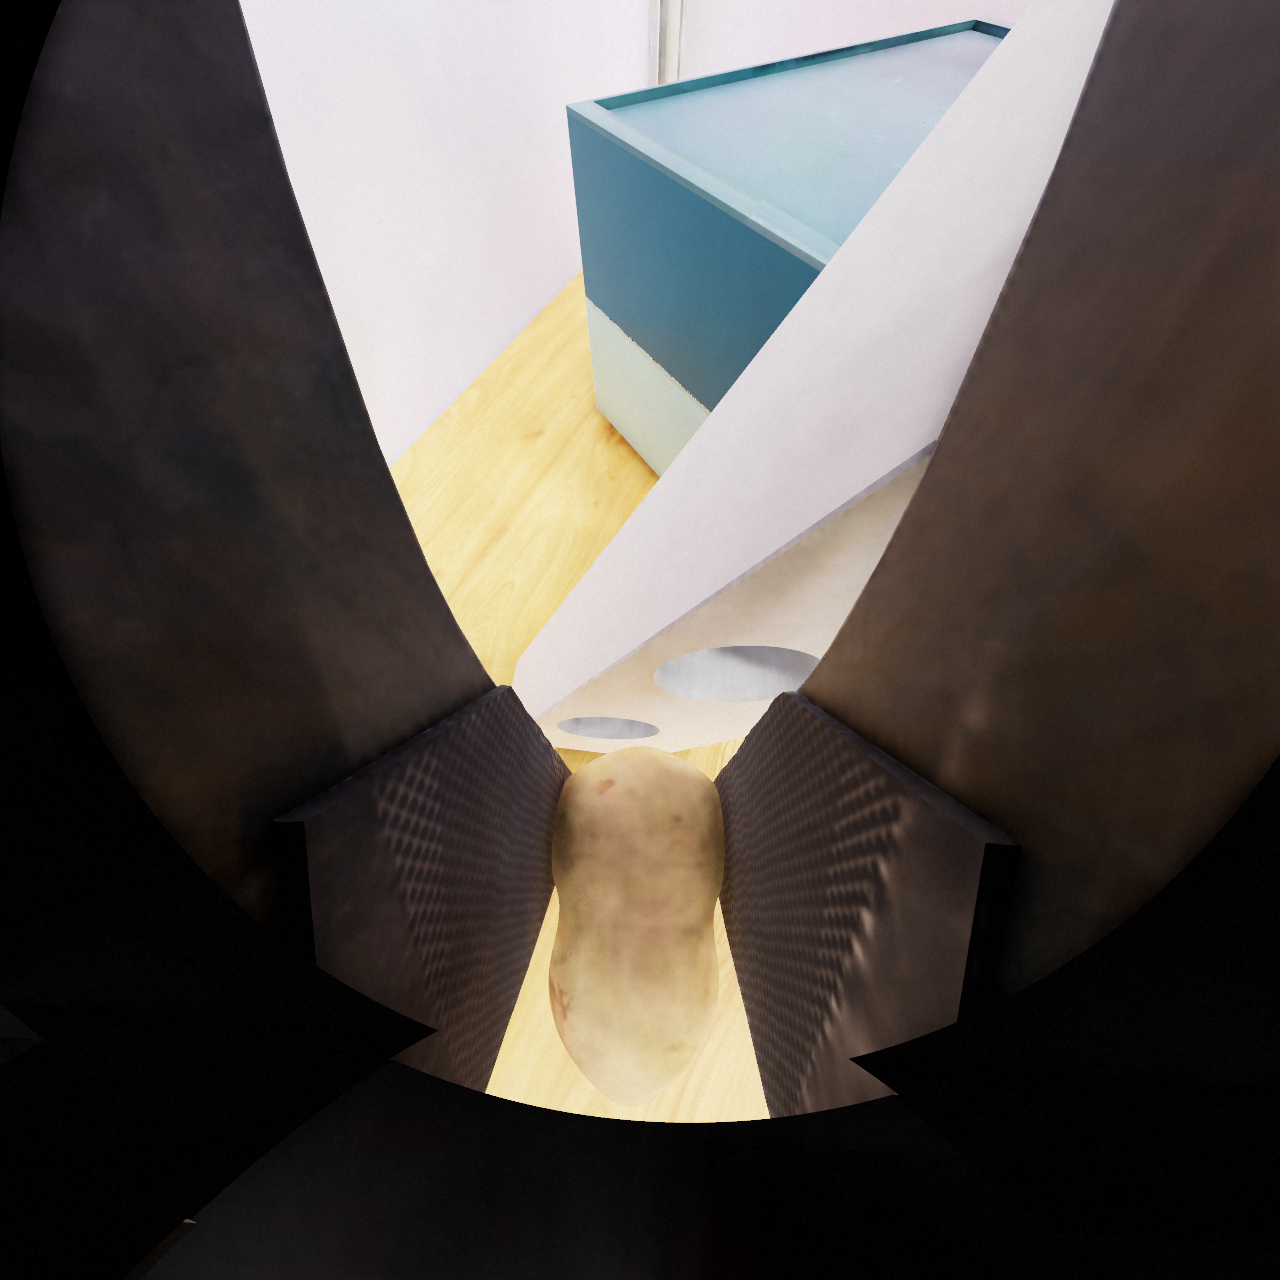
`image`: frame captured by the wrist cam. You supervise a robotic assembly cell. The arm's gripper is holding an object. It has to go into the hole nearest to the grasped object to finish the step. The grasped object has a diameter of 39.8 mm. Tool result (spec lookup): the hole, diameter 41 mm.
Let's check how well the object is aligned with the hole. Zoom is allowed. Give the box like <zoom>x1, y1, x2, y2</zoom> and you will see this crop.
<zoom>510, 490, 1260, 1240</zoom>
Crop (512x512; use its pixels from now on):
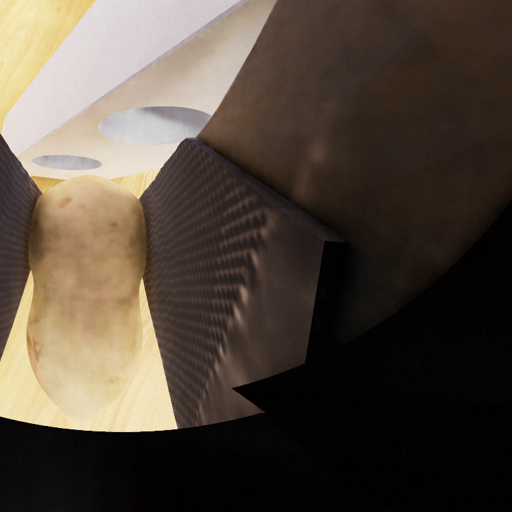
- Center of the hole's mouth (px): (154,129)
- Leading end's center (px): (90,175)
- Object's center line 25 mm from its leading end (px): (87,259)
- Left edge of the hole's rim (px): (98,129)
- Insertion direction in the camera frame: [0.04, -0.91, 0.42]
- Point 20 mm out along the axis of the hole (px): (158,186)
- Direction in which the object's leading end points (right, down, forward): [0.04, -0.91, 0.42]
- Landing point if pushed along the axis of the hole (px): (92,128)
